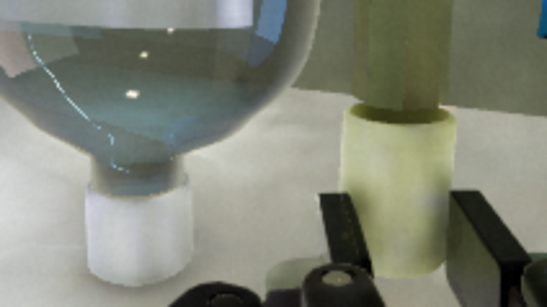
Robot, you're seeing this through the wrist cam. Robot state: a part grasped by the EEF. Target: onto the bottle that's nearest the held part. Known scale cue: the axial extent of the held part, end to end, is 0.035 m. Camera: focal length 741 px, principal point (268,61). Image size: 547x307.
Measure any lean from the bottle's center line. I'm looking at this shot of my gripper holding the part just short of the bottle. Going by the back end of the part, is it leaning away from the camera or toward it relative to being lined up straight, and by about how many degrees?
Toward the camera, 4°
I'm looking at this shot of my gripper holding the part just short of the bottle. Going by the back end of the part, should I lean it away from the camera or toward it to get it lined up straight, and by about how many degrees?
Away from the camera, 4°
